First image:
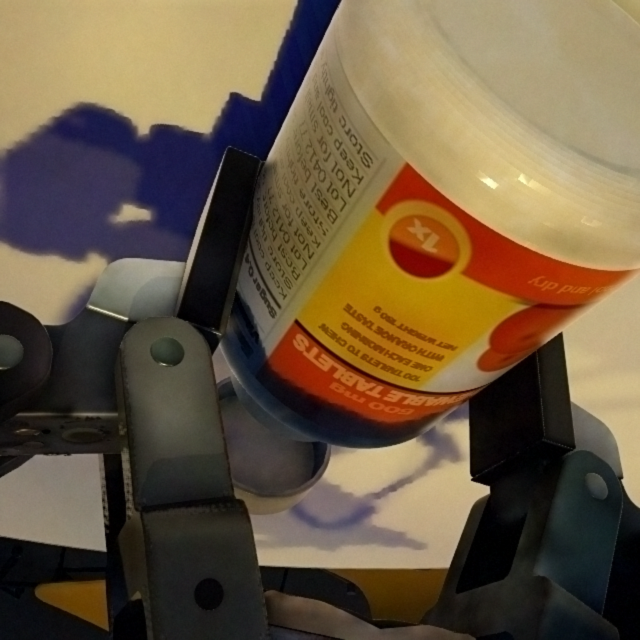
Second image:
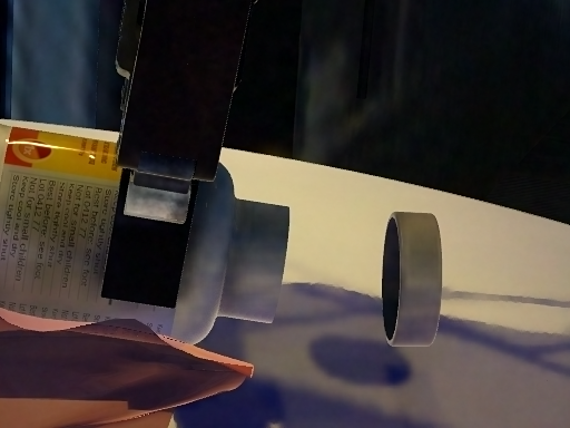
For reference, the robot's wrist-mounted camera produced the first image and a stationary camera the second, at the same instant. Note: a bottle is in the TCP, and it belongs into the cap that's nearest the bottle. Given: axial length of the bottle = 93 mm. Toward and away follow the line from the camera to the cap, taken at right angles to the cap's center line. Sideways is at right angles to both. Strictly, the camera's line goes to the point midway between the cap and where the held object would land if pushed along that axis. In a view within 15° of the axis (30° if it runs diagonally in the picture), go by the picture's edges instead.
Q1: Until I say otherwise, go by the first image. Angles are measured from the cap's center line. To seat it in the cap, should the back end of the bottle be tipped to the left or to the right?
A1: left

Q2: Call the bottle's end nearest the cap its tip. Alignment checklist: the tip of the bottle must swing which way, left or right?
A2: right

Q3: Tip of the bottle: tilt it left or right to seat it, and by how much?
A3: Right by 5°

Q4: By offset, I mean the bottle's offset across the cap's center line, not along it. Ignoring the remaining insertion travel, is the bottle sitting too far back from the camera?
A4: No.

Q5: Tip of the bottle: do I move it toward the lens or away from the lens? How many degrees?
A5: Toward the lens, 6°
